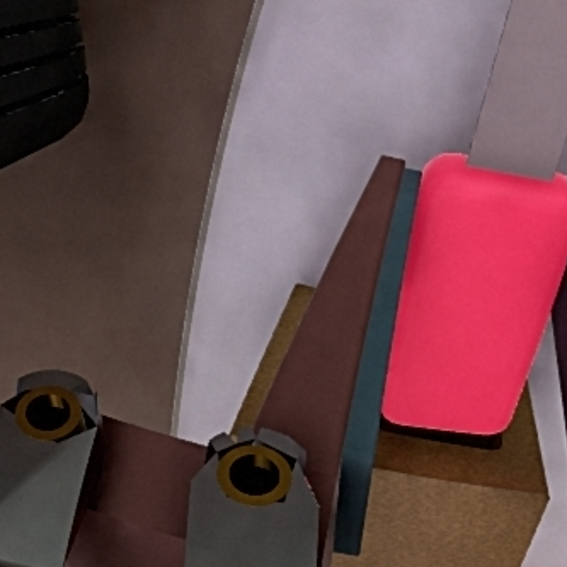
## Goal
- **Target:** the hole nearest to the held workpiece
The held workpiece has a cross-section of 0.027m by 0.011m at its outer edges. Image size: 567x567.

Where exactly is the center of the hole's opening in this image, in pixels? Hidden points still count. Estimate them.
(438,423)
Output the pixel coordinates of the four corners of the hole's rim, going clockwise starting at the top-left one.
(377,394), (499,417), (503,452), (372,428)
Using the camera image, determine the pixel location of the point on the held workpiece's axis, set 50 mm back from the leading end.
(497,214)
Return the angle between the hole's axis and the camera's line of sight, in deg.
52.3°
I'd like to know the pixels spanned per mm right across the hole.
4.6
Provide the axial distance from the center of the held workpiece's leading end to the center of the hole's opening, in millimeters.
7.4 mm
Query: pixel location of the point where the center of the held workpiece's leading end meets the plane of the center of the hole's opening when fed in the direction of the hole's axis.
(434,441)
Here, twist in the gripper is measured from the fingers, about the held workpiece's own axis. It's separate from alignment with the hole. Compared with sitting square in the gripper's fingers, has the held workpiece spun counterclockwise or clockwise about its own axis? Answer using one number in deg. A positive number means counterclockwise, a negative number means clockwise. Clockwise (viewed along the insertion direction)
3.4
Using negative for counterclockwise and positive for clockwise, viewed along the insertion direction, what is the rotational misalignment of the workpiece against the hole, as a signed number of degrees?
-3.1°
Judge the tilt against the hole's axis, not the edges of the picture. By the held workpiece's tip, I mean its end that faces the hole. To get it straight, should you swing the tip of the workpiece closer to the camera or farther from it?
closer
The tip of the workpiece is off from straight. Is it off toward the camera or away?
away
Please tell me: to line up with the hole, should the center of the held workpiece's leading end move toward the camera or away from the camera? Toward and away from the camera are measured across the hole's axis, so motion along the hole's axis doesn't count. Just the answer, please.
away
